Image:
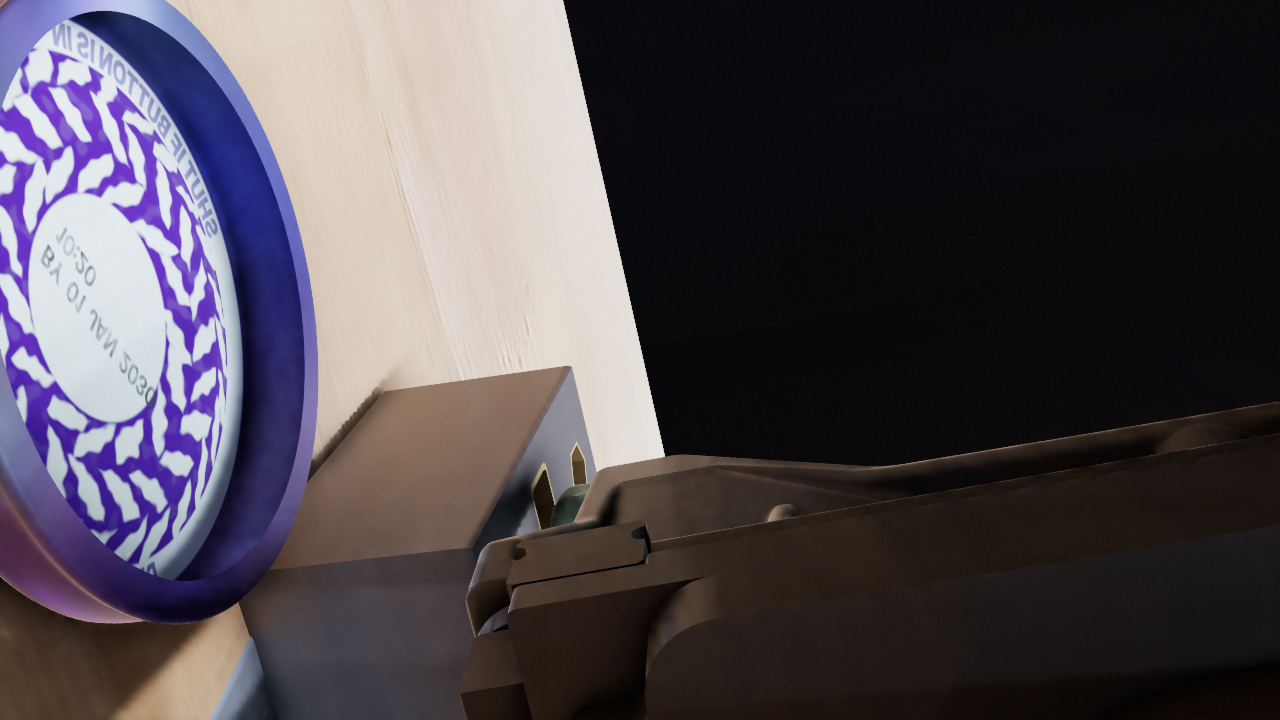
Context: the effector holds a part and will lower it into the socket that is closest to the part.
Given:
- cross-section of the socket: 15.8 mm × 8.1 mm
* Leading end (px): (557, 535)
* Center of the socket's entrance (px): (551, 531)
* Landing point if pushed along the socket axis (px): (546, 536)
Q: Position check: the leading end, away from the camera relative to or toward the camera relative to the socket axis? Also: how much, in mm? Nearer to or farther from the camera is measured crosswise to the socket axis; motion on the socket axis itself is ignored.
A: Toward, 2.8 mm
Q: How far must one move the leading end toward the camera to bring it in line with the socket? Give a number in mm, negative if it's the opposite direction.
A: -2.8
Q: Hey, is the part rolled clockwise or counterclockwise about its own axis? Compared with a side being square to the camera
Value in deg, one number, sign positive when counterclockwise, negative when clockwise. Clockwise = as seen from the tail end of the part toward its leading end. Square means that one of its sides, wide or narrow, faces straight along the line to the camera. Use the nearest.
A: 24
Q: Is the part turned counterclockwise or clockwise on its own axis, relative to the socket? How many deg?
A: Clockwise, 2°
